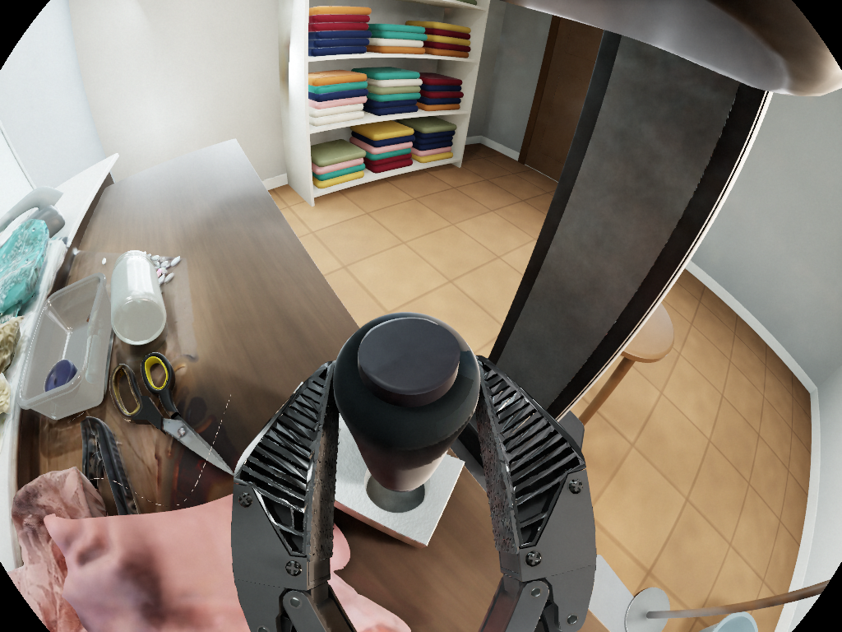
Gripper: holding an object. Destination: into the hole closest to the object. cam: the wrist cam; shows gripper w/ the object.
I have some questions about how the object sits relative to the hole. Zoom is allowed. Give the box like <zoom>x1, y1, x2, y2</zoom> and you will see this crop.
<zoom>250, 300, 510, 560</zoom>
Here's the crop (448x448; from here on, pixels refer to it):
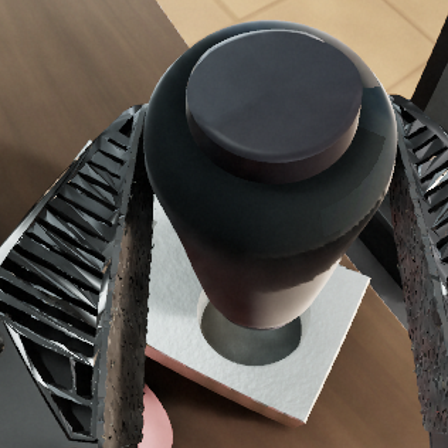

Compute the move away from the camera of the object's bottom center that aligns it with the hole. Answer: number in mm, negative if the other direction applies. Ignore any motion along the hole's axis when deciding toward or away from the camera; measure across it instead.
-9.1

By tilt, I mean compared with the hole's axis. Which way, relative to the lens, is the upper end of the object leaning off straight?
Toward the lens

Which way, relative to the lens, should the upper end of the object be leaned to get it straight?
Away from the lens

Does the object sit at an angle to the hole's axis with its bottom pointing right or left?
Right

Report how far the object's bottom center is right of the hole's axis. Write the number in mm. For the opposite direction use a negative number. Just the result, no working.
+0.4

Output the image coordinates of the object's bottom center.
(260,283)

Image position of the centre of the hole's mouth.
(254,312)

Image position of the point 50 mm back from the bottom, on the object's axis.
(263,241)

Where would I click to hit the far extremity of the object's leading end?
(268,237)

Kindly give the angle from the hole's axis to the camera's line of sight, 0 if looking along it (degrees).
14°

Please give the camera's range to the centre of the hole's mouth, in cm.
22.7 cm

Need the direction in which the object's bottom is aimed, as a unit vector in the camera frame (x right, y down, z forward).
[-0.07, 0.64, 0.77]

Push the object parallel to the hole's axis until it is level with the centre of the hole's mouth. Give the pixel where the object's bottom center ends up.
(258,290)

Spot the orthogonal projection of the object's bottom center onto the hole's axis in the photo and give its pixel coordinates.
(255,305)
